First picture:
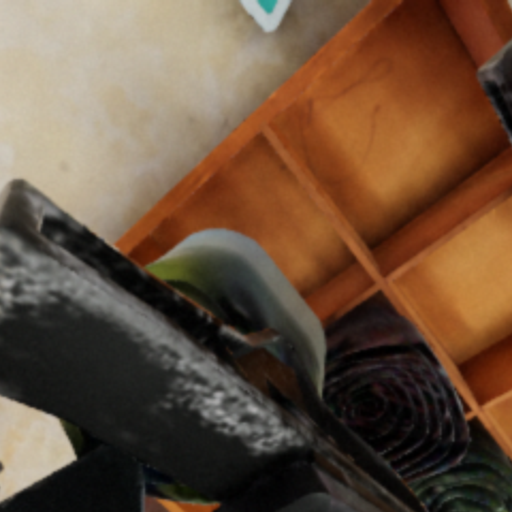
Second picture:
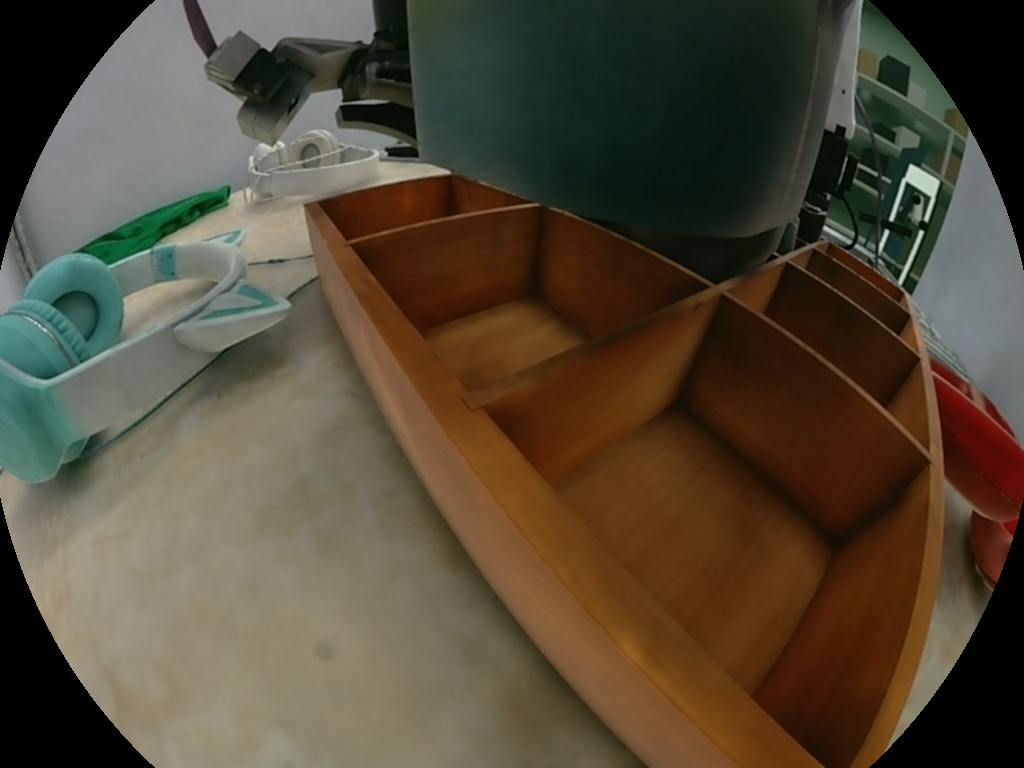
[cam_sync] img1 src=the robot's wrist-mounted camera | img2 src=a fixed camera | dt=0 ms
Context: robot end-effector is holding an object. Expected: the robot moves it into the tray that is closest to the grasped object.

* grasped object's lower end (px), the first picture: (216, 338)
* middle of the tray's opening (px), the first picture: (248, 269)
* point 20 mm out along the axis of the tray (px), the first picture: (244, 283)
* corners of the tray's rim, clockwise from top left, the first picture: (123, 256), (260, 129), (376, 283), (239, 380)
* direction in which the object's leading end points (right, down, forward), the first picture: [0.18, -0.45, 0.88]
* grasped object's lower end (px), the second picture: (619, 160)
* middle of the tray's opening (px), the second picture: (523, 254)
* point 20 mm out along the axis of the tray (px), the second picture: (528, 187)
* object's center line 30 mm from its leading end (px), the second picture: (632, 37)
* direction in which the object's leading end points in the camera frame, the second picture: [-0.01, 0.68, 0.74]
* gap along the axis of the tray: 31.6 mm
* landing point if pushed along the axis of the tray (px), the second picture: (598, 279)
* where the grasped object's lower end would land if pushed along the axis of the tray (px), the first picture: (225, 311)
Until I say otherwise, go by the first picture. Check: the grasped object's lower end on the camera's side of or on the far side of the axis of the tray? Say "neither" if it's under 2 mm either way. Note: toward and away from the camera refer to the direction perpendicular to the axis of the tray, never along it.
far side
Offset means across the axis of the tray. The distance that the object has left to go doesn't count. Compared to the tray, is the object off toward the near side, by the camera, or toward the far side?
Toward the far side, 22.7 mm.
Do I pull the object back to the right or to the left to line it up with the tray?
right
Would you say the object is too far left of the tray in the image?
Yes
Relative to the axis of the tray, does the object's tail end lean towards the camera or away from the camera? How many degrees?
towards, 1°
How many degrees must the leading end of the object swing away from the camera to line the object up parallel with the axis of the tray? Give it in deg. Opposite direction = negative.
-1
